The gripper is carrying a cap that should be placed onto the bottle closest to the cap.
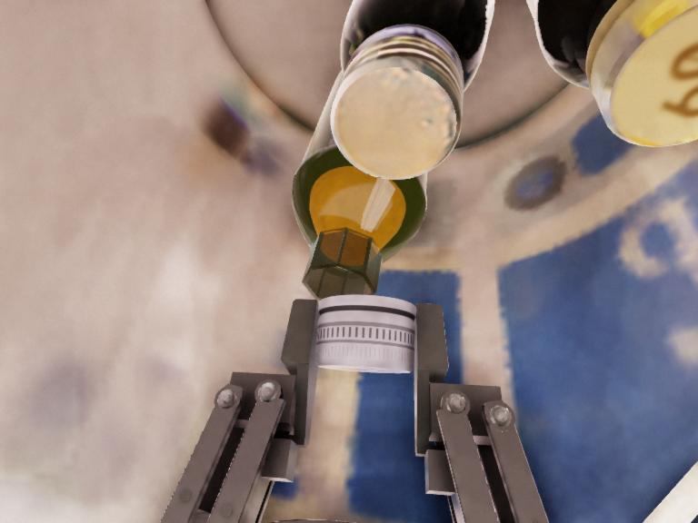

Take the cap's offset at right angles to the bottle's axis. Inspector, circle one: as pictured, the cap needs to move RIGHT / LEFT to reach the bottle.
Left
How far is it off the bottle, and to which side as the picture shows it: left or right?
9.7 mm to the right
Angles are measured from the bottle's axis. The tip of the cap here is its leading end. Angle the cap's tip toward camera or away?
away
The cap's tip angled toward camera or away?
toward
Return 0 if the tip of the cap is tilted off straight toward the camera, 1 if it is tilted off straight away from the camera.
0
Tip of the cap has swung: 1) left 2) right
1
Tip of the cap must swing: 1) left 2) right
2
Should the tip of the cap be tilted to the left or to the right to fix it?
The tip should be tilted to the right.
